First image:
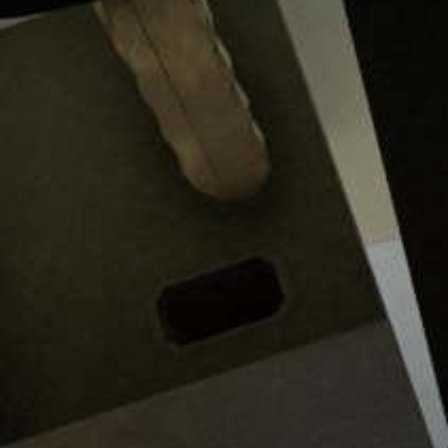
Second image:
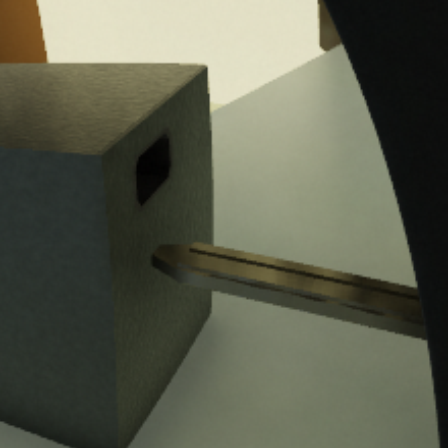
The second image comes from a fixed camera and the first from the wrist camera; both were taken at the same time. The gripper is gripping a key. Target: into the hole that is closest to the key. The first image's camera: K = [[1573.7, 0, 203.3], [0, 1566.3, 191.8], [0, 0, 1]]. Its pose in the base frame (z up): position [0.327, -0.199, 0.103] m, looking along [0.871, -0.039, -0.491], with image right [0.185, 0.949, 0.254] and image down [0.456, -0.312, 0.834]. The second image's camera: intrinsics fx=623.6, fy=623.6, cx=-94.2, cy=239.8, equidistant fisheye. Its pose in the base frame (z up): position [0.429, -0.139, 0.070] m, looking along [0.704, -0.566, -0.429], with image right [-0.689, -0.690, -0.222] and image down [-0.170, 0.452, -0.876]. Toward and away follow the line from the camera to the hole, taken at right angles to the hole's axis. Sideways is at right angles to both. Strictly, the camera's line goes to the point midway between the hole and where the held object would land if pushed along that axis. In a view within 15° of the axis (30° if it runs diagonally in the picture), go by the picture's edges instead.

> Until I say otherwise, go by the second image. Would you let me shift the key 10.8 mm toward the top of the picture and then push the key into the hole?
Not yet. Twist the key 4.2 deg counterclockwise, as seen from its tail end. Then make that move, and push it straight in.
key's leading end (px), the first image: (240, 191)
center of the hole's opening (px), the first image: (219, 301)
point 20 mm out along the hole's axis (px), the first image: (165, 210)
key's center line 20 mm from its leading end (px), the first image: (188, 81)
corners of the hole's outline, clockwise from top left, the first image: (152, 292), (269, 252), (287, 310), (168, 350)
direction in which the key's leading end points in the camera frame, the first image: [0.24, 0.47, 0.85]
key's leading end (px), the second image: (155, 255)
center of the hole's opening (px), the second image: (154, 168)
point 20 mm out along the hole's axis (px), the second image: (309, 186)
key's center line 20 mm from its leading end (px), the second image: (310, 288)
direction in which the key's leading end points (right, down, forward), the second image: [-0.73, -0.18, 0.66]
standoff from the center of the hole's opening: 1.8 mm
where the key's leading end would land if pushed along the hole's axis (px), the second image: (142, 252)
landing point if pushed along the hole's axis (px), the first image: (244, 199)

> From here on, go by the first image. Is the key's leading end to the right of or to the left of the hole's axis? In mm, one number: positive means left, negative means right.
-6.7

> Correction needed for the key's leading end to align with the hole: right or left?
left
